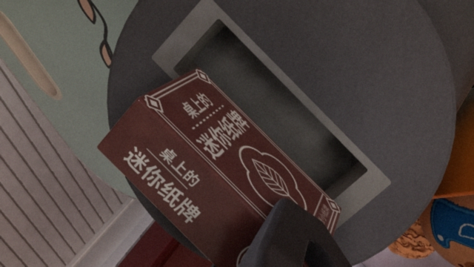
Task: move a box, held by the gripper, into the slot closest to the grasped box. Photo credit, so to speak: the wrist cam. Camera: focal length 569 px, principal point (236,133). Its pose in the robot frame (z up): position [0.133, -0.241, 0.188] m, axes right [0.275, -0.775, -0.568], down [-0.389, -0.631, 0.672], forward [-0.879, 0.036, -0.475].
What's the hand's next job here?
Swing the box's tail end 3.4° to the right and 2.8° toward the top of the picture, pivoting on its leading end. Shift the box 5.0 mm to the right and 12.0 mm toward the top of the picture. Then guide it straight in.
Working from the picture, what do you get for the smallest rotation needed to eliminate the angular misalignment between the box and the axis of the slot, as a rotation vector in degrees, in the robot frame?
[1, 4, -1]
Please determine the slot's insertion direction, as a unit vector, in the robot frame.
[-0.67, 0.00, -0.74]
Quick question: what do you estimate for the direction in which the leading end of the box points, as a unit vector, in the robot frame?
[-0.61, -0.02, -0.79]
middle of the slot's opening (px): (268,118)
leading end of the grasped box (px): (250,157)
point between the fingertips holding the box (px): (272,235)
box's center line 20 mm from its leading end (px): (230,180)
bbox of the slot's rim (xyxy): [172, 17, 368, 214]
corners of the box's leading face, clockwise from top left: (198,66), (342,208), (300,244), (162,108)
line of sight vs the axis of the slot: 16.6°
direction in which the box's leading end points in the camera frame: [0.30, -0.29, 0.91]
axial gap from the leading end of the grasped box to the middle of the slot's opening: 2.8 mm
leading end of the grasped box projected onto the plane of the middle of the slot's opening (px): (252,154)
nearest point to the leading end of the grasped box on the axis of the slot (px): (266,120)
